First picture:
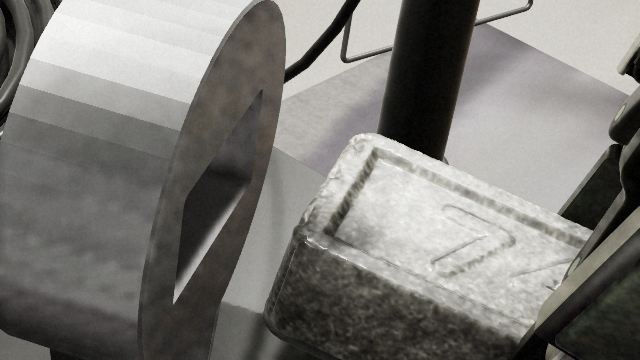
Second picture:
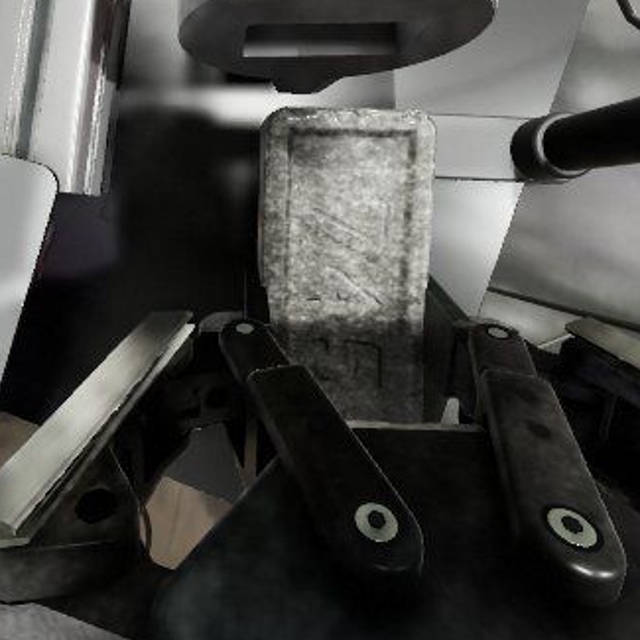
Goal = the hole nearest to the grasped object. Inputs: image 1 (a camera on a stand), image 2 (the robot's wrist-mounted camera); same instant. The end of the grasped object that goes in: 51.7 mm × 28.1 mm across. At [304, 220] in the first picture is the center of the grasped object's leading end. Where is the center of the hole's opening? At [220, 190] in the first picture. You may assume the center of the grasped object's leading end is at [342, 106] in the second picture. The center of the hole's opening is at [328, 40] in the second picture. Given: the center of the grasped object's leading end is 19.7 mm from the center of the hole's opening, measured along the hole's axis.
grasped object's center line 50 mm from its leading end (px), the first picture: [501, 309]
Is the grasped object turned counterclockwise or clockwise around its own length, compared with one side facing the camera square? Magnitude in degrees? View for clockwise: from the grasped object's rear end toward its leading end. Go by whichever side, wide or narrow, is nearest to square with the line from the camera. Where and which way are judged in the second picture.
clockwise, 11°
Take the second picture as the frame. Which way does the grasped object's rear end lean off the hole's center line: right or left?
left
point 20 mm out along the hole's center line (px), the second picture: [330, 104]
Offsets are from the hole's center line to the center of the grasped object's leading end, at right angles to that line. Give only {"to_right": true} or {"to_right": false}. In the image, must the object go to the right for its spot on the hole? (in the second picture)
{"to_right": false}
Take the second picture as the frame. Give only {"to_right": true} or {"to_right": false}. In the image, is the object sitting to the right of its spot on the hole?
{"to_right": true}
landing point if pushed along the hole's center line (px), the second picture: [340, 46]
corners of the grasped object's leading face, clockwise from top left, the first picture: [349, 128], [319, 211], [256, 318], [285, 231]
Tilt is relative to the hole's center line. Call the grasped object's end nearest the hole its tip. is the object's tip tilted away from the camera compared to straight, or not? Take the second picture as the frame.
no
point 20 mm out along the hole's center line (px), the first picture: [302, 215]
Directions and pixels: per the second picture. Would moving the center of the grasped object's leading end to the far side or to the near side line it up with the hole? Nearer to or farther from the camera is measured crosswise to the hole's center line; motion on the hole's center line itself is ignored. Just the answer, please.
near side
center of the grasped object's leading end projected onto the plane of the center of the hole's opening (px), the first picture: [225, 197]
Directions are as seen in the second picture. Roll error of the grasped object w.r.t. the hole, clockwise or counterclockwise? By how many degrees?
counterclockwise, 1°
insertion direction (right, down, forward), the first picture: [-0.95, -0.28, 0.16]
